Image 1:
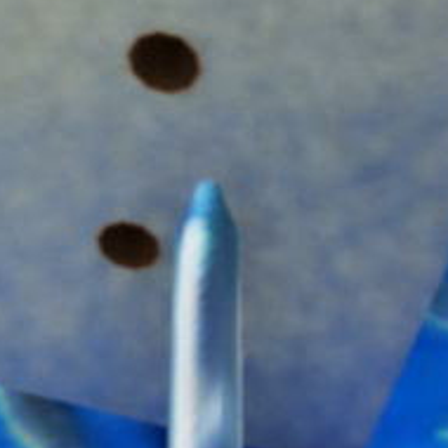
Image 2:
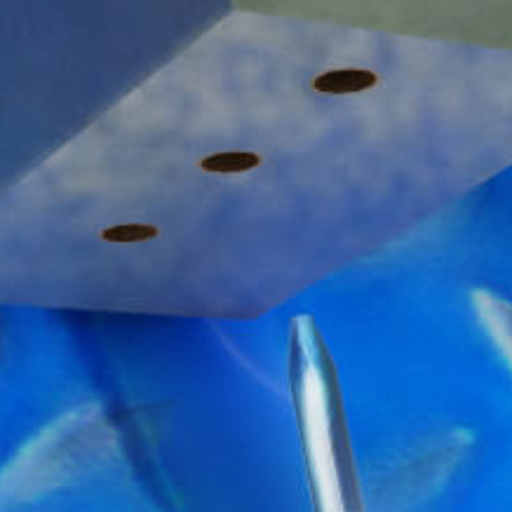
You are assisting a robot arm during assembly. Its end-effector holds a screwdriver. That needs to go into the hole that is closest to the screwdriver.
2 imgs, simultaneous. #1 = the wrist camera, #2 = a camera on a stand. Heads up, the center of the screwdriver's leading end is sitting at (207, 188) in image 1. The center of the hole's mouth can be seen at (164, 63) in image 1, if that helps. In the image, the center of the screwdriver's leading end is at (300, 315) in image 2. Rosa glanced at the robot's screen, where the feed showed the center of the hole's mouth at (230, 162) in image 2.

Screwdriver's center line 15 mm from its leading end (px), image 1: (207, 310)
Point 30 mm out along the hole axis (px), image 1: (107, 239)
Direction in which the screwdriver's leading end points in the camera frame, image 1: [0.00, -0.83, 0.55]
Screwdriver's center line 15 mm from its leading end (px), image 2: (326, 442)
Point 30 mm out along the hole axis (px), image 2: (261, 409)
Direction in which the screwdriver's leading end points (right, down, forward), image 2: [-0.20, -0.98, 0.08]
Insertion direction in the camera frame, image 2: [-0.13, -0.95, 0.28]
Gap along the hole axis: 18 mm
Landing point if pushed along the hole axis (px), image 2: (280, 169)
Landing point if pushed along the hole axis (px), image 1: (232, 86)

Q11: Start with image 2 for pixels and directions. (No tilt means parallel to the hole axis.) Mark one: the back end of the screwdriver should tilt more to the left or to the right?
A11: left

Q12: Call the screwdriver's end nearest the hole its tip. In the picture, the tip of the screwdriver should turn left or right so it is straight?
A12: right

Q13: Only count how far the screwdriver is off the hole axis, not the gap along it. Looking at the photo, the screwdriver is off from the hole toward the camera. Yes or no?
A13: No

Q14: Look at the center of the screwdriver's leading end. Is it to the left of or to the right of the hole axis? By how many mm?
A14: 6 mm right

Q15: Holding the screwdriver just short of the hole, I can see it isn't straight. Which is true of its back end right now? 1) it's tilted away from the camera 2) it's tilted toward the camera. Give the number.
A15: 1

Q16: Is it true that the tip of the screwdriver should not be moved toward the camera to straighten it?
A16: Yes

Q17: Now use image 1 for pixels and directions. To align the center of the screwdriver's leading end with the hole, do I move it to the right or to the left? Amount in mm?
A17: 7 mm left

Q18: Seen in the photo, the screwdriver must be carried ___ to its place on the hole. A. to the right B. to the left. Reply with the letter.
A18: B
